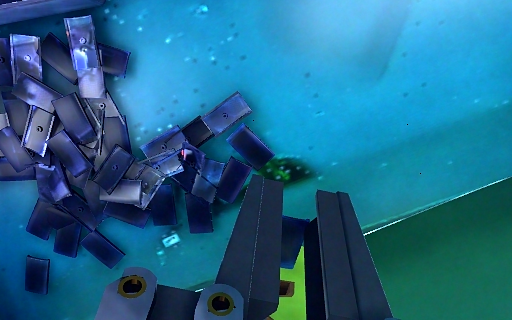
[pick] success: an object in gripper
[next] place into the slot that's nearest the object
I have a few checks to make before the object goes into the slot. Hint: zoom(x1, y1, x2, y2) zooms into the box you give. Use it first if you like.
zoom(190, 160, 330, 300)
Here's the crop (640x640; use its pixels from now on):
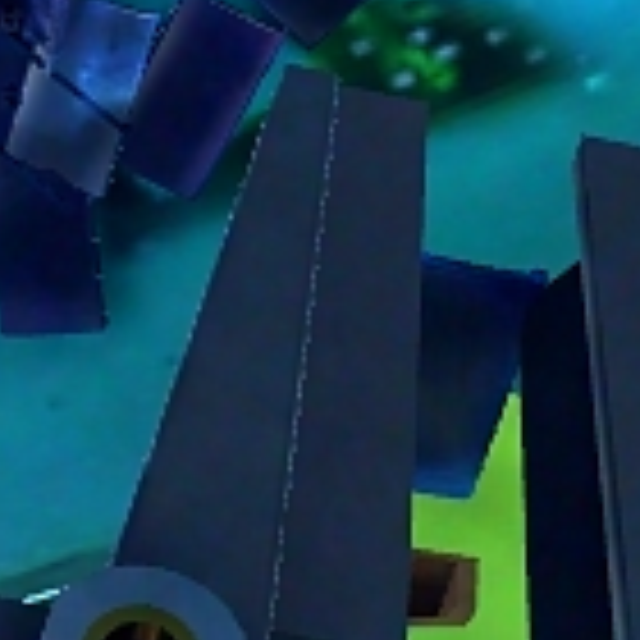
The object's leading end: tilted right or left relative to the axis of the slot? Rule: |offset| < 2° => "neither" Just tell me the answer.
neither
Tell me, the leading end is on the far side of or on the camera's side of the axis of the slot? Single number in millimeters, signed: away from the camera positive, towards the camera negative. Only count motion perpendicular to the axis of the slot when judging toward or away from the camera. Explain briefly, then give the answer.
Leading end at (392, 481), slot at (360, 578)
Gap along the axis ≈ 11.9 mm
Pushed straight in, it lands at (375, 543)
Its miss has a component of 38.5 px away from the camera
Scale that way ≈ 9.17 px/mm
Offset = 38.5 / 9.17 = 4.2 mm
Answer: 4.2
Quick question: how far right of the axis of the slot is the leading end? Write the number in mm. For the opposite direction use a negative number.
0.5
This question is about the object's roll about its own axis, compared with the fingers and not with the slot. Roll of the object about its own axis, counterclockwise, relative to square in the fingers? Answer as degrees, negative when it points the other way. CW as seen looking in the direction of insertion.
0
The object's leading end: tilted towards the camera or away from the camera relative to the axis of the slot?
towards
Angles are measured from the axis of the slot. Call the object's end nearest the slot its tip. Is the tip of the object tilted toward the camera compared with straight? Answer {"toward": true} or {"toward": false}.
{"toward": true}
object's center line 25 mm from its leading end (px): (454, 285)
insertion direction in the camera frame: [-0.11, 0.73, 0.68]
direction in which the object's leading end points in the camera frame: [-0.19, 0.84, 0.51]
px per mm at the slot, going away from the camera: 9.3
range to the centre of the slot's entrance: 17.1 cm
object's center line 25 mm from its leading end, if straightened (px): (436, 327)
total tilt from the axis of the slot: 13°
